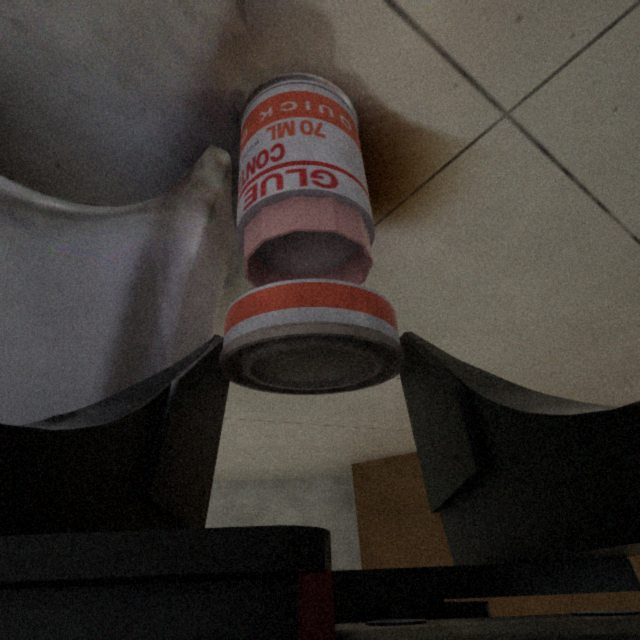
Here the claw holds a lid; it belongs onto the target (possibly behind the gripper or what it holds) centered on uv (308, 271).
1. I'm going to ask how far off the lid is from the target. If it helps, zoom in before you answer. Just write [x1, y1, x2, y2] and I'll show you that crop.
[170, 90, 520, 440]
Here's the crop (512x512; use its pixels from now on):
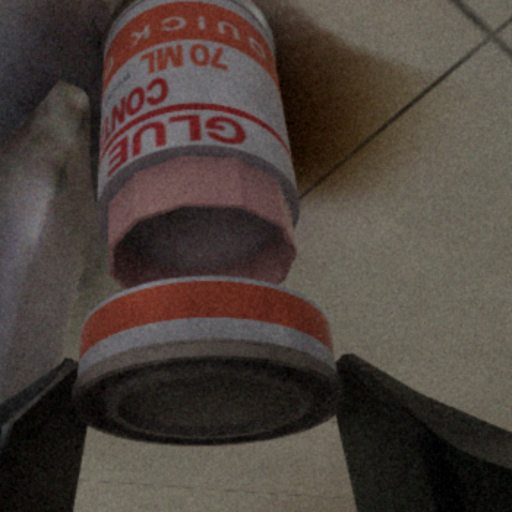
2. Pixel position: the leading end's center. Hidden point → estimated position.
[207, 342]
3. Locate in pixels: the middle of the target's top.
[202, 265]
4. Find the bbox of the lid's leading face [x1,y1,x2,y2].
[81, 275, 330, 386]
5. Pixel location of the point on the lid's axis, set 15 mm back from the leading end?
[209, 393]
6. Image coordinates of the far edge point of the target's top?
[205, 311]
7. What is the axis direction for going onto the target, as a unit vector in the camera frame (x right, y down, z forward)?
[-0.07, -0.89, 0.45]
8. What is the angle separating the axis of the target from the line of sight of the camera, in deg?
55.9
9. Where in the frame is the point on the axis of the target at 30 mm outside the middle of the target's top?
[207, 348]
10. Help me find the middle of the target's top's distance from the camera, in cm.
17.7 cm
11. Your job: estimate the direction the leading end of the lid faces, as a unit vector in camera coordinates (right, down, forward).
[-0.04, -0.90, 0.44]
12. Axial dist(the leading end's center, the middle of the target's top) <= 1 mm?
no
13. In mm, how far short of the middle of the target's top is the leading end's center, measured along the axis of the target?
33.5 mm
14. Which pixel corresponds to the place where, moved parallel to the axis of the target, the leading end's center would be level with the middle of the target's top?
[201, 243]
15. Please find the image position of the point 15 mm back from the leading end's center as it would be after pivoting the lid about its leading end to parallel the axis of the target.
[210, 392]
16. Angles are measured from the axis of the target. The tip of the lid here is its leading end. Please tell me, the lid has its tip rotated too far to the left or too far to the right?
Too far to the right.
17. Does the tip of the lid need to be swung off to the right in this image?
No.
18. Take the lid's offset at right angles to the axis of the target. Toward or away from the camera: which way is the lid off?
Toward the camera
